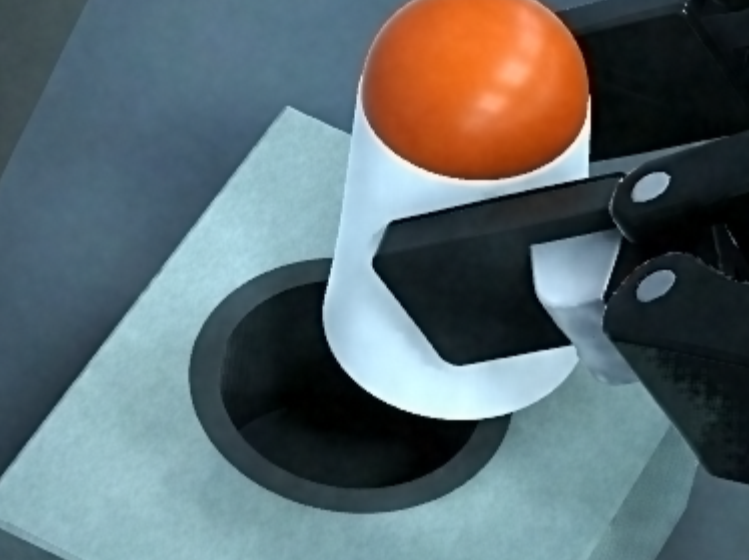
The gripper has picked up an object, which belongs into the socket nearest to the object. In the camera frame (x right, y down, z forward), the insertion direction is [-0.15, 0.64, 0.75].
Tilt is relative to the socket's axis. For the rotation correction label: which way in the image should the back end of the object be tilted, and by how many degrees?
Right, 4°
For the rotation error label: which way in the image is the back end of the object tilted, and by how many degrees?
Left, 4°
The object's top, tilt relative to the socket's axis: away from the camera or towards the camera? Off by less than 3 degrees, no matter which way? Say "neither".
neither
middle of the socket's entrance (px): [352, 382]
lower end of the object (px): [455, 317]
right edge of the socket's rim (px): [483, 404]
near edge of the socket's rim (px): [332, 486]
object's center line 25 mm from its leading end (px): [466, 196]
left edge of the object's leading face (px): [324, 300]
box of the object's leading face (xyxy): [323, 219, 587, 419]
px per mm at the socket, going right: 7.1
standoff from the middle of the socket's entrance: 17 mm
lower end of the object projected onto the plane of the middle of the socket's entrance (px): [441, 394]
